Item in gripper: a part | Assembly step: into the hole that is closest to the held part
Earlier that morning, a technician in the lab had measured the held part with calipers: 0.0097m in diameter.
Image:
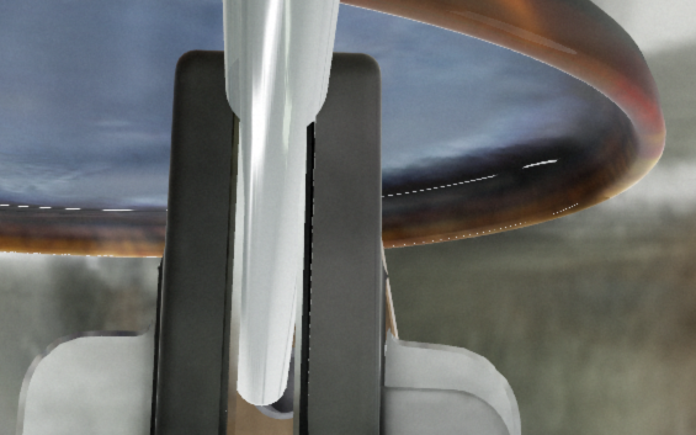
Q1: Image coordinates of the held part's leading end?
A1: (260, 378)
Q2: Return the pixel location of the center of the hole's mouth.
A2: (281, 382)
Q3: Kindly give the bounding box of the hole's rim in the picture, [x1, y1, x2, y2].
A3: [252, 351, 311, 413]
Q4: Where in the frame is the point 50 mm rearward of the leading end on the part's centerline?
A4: (264, 306)
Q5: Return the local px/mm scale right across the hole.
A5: 5.2
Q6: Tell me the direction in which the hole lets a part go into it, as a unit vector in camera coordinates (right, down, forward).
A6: [0.20, 0.30, 0.93]
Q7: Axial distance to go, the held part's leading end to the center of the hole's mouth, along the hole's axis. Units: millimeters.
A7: Unclear when looking along the axis: roughly 0 to 21 mm. A look from the side would settle it.
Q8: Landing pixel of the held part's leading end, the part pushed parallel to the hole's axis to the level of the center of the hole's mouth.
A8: (266, 380)
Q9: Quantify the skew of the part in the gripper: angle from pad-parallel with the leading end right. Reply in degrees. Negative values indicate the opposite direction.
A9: 0
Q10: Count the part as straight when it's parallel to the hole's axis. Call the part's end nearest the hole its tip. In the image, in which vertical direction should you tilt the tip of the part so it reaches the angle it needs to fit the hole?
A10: Up
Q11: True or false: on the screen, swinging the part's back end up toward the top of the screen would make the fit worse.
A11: True
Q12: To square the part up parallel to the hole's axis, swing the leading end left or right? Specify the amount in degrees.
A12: right, 9 deg
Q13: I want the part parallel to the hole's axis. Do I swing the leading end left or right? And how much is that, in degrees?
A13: right, 9 deg
